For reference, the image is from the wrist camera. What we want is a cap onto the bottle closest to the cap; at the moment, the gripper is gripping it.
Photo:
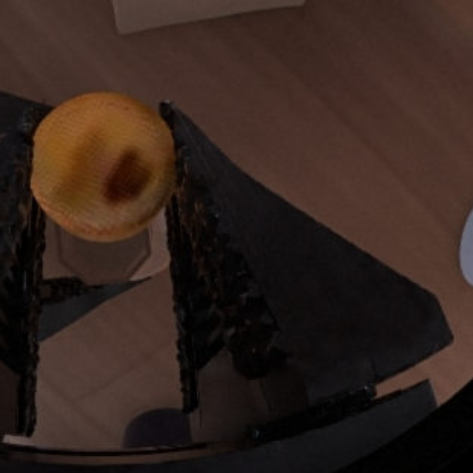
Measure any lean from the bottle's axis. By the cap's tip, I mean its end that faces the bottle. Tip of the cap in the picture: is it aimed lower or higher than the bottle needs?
lower

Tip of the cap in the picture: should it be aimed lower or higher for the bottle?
higher

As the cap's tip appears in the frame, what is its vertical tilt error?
Tip tilted down

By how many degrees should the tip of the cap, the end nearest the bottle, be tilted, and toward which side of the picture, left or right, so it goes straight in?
6° to the right

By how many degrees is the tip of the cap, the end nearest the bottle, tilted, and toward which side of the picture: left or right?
6° to the left

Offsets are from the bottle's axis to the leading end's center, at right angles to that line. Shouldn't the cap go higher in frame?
No

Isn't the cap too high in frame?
Yes

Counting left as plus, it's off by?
-2 mm

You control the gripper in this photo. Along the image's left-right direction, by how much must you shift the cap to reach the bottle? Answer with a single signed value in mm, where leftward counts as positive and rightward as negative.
+2 mm
